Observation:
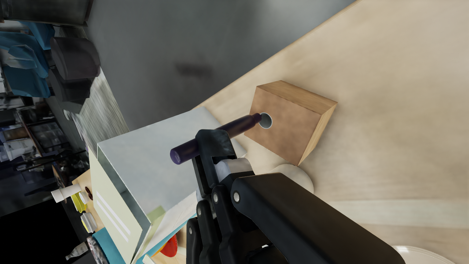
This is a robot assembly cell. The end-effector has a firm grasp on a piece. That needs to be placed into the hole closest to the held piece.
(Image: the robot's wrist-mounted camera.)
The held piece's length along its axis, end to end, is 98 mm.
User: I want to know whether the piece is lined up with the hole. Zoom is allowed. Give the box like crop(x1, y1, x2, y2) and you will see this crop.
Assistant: crop(190, 70, 290, 170)
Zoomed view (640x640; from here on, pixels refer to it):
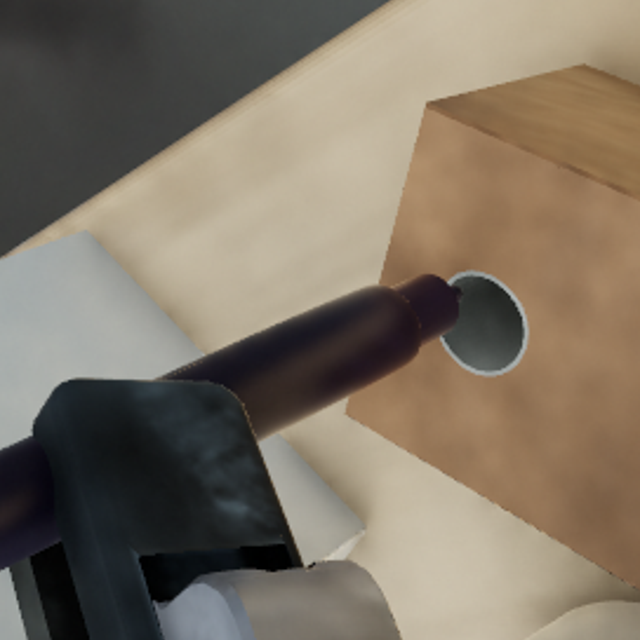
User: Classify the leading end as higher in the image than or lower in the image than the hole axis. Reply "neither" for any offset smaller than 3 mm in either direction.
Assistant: higher
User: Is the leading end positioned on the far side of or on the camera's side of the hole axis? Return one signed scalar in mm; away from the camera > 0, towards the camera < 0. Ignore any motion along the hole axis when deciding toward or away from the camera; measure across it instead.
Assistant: 0.0
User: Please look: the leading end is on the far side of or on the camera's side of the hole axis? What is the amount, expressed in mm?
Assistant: 0.0 mm
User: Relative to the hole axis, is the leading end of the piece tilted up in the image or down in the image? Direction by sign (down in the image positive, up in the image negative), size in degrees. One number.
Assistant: -1
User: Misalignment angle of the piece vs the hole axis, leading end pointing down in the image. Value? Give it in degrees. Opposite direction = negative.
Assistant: -1
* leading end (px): (458, 291)
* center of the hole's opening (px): (479, 324)
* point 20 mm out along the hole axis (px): (404, 362)
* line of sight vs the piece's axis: 35°
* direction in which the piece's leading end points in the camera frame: [0.62, -0.31, 0.72]
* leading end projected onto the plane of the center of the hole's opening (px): (463, 289)
